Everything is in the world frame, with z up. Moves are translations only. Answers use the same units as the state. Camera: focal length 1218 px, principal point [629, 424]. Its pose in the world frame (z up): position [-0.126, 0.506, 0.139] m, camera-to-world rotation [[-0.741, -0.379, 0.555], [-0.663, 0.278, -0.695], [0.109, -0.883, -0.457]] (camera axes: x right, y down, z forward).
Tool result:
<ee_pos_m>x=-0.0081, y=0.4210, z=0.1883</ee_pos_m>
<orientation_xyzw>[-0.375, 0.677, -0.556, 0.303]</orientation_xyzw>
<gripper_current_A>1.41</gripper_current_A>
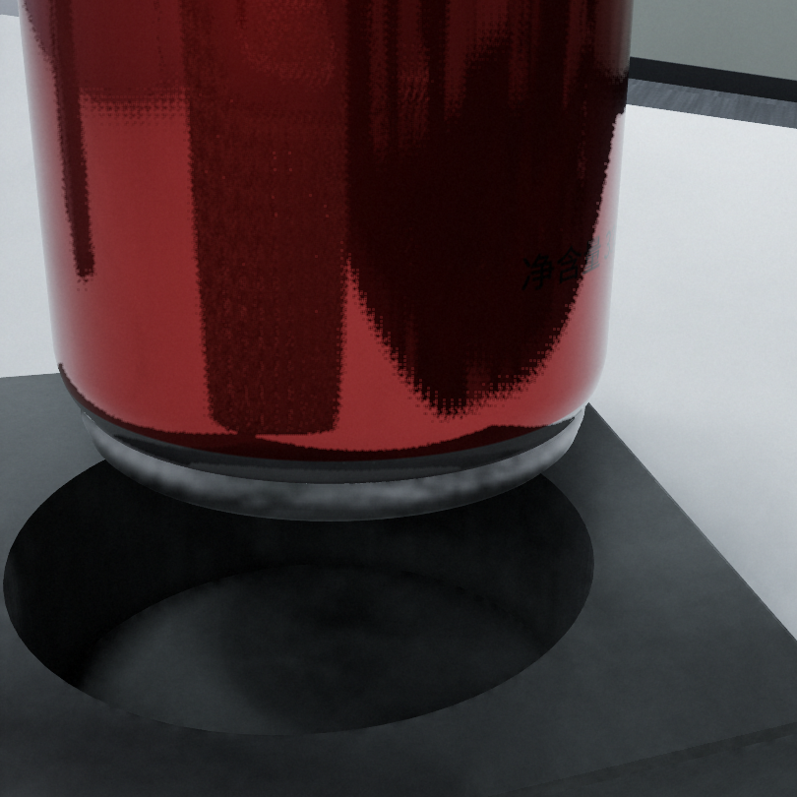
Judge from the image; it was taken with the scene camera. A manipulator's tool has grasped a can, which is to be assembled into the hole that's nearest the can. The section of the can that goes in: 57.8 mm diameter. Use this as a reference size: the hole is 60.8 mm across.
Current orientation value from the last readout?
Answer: [-0.375, 0.677, -0.556, 0.303]

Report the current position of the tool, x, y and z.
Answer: x=-0.0081, y=0.4210, z=0.1883

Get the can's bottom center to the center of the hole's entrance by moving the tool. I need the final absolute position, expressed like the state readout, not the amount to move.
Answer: x=-0.0146, y=0.4296, z=0.1784
